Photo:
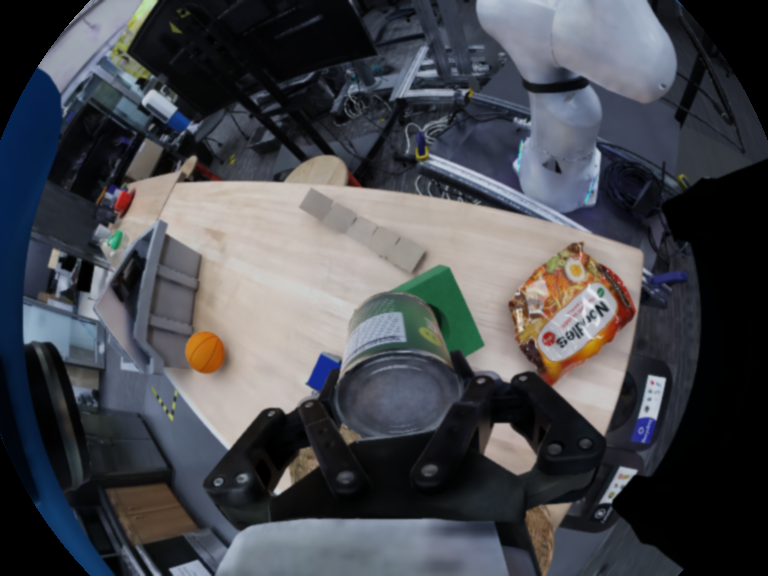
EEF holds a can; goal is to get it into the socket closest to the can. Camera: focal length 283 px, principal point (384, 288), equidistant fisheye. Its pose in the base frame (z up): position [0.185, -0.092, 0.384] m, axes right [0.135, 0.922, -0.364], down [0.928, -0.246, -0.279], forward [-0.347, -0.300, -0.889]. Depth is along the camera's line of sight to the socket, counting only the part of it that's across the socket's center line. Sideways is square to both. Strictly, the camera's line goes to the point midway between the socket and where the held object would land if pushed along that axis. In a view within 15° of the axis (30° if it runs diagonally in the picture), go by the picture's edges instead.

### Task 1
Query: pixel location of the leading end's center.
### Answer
(393, 332)
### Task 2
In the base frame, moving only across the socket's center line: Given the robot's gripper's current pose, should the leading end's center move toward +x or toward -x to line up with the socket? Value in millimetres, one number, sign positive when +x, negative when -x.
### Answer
29.3
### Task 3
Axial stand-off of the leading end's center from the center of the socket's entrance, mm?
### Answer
Hard to tell from this far: about 64 to 95 mm. A closer look would help.
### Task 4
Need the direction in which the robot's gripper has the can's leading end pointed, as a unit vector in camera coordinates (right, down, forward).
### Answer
[-0.01, -0.35, 0.94]
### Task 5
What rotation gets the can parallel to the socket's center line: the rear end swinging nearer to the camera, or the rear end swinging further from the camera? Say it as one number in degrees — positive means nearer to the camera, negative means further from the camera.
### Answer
10
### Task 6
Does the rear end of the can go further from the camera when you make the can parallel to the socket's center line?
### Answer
no
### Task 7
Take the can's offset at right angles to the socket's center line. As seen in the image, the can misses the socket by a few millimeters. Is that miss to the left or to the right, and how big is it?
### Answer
To the left, 19.1 mm
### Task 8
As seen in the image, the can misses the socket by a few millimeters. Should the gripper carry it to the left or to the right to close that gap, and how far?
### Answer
To the right, 19.1 mm
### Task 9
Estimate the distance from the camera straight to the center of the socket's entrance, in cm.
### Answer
30.3 cm
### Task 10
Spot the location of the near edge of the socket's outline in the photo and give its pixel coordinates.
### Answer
(405, 305)
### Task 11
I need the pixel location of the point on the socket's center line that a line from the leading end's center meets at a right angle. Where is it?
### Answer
(436, 367)
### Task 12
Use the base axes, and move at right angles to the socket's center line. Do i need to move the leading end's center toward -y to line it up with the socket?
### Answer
no
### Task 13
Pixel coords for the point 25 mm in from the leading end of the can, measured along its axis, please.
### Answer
(394, 351)
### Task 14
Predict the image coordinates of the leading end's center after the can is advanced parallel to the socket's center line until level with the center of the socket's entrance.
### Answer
(386, 307)
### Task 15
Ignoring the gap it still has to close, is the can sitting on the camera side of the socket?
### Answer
Yes
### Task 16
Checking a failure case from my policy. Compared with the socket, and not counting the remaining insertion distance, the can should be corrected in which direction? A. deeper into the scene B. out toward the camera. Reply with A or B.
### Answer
A
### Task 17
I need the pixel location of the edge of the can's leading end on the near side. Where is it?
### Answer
(374, 294)
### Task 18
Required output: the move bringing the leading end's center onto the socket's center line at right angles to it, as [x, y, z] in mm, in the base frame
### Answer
[29.3, 22.3, -26.2]
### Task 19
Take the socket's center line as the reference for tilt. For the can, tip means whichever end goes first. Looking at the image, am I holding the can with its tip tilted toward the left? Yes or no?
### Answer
No
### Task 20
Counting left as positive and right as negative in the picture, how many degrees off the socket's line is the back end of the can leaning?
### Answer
7°
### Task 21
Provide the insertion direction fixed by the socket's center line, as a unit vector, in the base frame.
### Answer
[-0.49, -0.31, -0.81]
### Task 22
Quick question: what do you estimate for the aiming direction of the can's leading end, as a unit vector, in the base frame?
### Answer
[-0.65, -0.20, -0.73]
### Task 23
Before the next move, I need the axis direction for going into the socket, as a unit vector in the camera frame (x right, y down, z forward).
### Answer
[-0.06, -0.15, 0.99]
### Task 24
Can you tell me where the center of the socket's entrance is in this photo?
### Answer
(418, 334)
